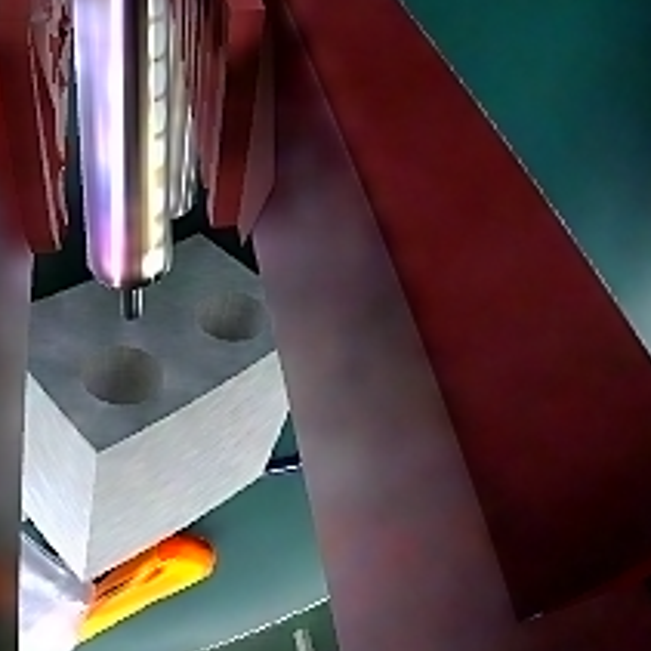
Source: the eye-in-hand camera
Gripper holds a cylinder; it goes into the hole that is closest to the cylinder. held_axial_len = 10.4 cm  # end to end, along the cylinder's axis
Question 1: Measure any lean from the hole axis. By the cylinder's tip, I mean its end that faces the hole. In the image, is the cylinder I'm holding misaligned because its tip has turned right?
Yes

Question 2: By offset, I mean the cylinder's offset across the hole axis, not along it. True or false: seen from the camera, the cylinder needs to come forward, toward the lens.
True
